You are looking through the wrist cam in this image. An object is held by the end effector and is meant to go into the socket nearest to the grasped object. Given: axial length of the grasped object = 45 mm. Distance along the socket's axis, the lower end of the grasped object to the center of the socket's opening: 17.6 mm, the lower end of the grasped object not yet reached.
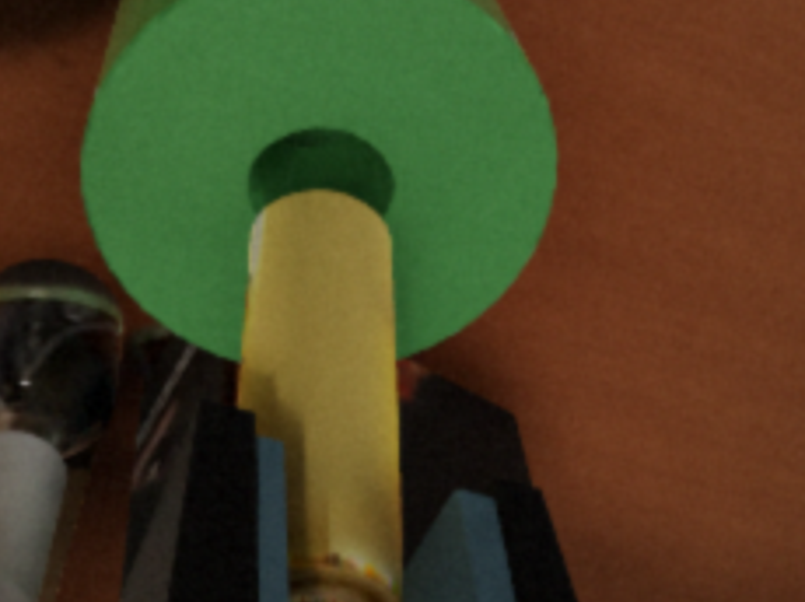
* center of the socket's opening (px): x=321, y=186
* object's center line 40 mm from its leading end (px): x=312, y=563
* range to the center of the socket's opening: 13.9 cm
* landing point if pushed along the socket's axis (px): x=312, y=157
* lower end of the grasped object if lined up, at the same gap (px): x=329, y=266

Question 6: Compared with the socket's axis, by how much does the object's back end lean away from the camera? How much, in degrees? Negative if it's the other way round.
+9

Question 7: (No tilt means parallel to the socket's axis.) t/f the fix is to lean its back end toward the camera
true

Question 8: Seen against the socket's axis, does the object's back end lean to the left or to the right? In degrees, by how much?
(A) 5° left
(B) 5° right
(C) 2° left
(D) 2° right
A

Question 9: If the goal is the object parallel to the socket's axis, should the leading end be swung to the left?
yes

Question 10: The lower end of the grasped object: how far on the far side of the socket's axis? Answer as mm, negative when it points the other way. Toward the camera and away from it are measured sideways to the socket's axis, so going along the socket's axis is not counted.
-3.9

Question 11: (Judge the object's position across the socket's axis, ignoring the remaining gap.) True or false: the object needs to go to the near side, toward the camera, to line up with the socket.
False
